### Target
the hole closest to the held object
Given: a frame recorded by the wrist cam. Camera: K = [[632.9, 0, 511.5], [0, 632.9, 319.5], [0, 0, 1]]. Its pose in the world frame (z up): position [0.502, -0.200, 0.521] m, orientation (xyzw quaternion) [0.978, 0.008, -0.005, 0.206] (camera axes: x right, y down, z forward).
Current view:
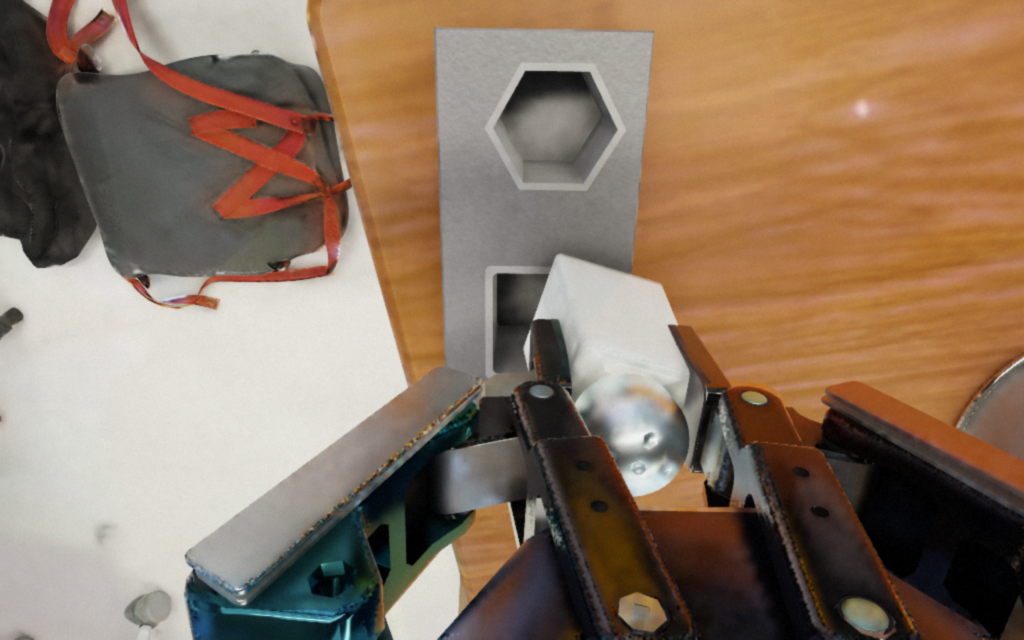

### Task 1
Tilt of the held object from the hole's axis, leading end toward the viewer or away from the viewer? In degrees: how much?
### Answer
1° away
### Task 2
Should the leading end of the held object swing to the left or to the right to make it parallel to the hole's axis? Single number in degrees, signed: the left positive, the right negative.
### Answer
-1
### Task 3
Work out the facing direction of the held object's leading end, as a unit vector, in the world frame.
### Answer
[-0.02, -0.01, -1.00]
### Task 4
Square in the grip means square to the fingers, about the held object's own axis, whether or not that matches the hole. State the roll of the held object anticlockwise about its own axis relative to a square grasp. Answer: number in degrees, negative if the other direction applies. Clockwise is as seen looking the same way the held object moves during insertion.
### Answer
-15
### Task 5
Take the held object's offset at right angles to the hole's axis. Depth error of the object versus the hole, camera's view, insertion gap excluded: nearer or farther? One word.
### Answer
nearer
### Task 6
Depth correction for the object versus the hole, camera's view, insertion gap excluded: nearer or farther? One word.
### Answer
farther
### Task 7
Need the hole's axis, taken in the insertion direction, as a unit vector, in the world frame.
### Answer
[0.00, 0.00, -1.00]
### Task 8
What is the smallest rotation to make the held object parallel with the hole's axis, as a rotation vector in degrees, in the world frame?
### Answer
[1, -1, 0]
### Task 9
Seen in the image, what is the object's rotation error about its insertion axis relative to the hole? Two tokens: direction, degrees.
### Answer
clockwise 16
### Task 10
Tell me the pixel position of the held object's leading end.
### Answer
(590,317)
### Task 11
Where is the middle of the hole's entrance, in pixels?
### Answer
(547,325)
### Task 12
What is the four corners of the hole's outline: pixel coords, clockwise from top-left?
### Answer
(492,273), (606,275), (598,375), (492,373)
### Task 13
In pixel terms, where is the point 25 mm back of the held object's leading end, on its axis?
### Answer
(601,351)
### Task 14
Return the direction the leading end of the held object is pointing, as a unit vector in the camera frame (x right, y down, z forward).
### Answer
[-0.01, -0.39, 0.92]
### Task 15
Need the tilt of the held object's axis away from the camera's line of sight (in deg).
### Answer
24
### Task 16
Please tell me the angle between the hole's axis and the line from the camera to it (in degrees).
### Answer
24
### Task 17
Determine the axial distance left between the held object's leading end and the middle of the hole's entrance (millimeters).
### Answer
2.4
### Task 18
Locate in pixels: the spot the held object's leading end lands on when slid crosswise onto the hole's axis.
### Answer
(547,328)
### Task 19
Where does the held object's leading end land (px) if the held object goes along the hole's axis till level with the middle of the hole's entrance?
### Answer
(590,314)
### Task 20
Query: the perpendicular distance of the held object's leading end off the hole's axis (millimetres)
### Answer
14.2
